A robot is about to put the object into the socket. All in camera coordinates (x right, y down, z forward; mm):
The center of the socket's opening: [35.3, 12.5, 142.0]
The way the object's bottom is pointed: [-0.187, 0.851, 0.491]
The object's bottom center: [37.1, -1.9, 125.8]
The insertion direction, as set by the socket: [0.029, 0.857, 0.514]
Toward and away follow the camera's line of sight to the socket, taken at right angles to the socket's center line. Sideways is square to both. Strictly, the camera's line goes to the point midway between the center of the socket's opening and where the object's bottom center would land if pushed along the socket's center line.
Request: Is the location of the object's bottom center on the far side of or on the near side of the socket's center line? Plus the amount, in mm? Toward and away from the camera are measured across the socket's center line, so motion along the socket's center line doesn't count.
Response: Near side, 5.5 mm

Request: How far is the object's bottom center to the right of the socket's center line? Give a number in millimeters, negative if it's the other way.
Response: +4.2

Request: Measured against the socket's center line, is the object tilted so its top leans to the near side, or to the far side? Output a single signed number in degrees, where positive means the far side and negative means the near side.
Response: +5

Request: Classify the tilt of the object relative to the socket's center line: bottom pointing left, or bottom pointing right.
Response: Left
